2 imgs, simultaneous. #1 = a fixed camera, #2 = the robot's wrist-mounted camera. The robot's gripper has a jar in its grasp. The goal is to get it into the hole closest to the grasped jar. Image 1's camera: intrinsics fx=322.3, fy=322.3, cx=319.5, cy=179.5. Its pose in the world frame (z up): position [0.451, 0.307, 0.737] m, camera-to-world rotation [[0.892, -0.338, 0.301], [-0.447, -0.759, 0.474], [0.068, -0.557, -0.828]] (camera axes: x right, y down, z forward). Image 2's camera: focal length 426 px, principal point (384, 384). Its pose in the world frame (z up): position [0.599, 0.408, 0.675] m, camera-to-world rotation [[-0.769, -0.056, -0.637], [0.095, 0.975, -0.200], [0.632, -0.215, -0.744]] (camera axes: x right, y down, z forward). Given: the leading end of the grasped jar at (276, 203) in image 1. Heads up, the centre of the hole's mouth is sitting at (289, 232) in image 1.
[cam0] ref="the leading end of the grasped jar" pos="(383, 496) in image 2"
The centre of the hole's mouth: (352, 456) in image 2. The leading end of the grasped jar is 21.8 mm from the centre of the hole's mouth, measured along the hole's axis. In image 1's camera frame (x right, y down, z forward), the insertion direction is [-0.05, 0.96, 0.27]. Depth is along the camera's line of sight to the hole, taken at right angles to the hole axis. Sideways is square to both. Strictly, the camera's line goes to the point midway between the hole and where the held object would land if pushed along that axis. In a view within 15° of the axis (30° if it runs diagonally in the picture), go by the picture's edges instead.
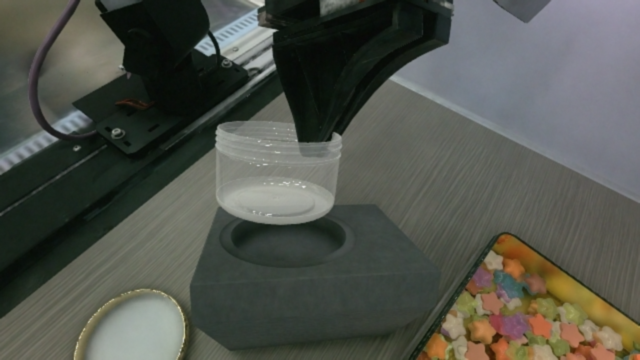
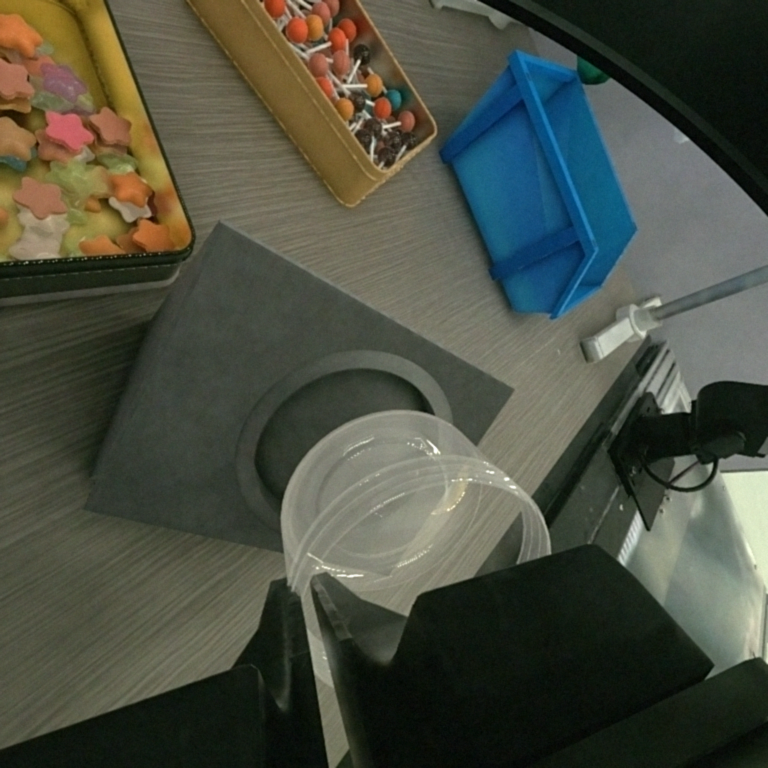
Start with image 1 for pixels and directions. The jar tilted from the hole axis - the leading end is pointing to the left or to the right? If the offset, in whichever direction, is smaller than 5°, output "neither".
neither

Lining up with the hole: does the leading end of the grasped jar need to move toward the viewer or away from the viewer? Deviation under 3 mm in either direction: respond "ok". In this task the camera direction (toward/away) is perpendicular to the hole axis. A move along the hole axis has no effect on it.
ok

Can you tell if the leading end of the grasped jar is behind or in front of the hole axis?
Behind

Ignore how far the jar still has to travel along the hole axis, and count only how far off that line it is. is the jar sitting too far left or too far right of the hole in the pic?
too far left

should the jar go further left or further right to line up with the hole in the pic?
further right
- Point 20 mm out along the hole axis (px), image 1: (290, 206)
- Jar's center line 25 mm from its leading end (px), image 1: (278, 169)
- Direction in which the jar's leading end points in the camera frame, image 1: [-0.10, 0.95, 0.29]
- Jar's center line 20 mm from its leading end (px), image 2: (399, 528)
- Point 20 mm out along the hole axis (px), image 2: (365, 483)
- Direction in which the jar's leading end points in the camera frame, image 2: [-0.29, -0.34, 0.89]
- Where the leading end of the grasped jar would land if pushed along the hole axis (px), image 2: (368, 467)
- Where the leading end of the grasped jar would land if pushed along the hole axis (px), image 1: (275, 231)

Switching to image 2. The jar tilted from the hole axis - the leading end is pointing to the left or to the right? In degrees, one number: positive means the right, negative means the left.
0
